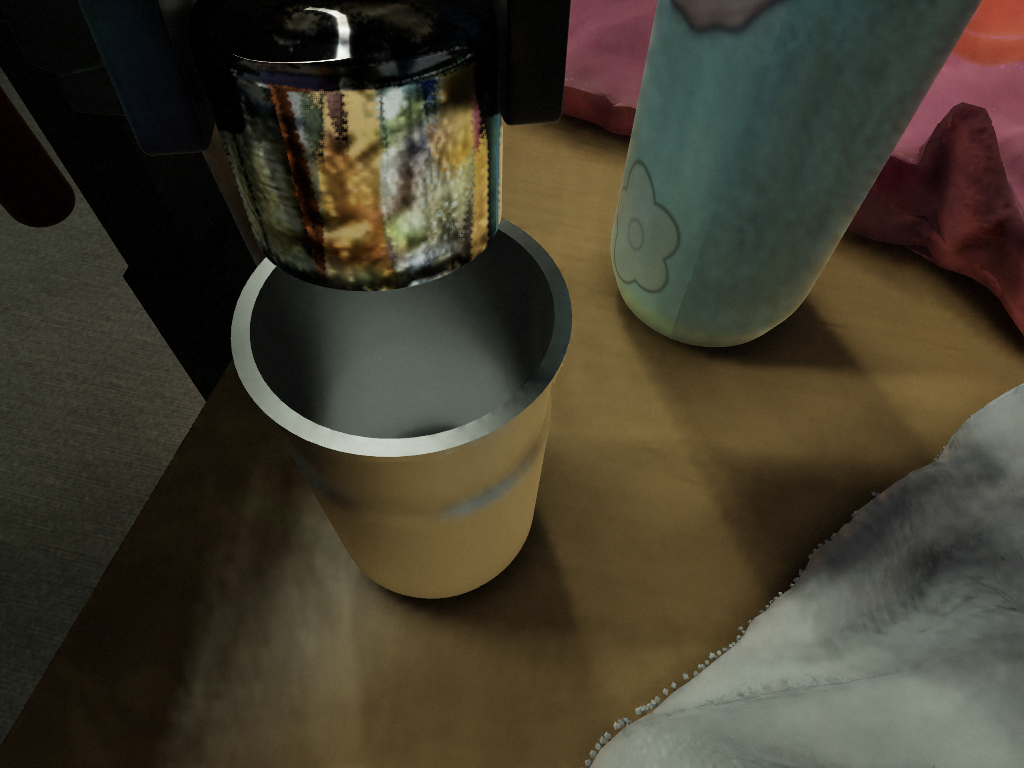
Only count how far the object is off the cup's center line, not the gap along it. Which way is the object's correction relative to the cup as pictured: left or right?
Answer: Right
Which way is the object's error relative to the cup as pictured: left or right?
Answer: Left
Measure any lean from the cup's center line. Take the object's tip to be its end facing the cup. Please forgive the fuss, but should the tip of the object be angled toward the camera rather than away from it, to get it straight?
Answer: No
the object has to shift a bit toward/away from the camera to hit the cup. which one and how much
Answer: toward, 5 mm
